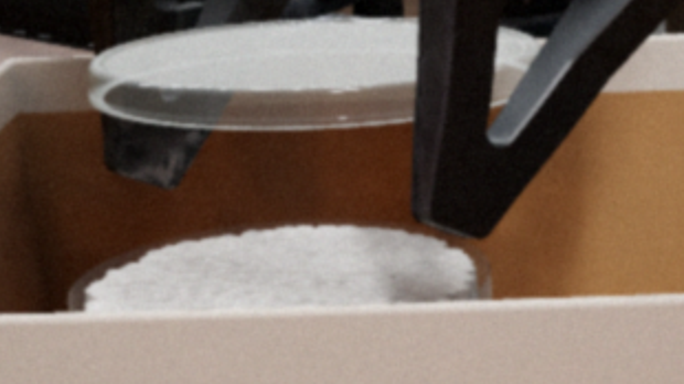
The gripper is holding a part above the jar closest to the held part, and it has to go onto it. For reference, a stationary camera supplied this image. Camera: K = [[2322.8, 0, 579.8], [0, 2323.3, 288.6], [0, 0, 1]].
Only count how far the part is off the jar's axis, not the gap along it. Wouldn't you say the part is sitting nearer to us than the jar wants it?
No

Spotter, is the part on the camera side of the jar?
No

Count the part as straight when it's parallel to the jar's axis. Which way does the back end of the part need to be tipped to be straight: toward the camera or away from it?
The back end needs to be tipped toward the camera.

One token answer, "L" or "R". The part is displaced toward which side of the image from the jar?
R

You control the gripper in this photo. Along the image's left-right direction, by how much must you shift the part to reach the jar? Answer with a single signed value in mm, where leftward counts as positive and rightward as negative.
+9.6 mm

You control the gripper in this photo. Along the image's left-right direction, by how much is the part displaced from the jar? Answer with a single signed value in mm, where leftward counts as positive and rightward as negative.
-9.6 mm
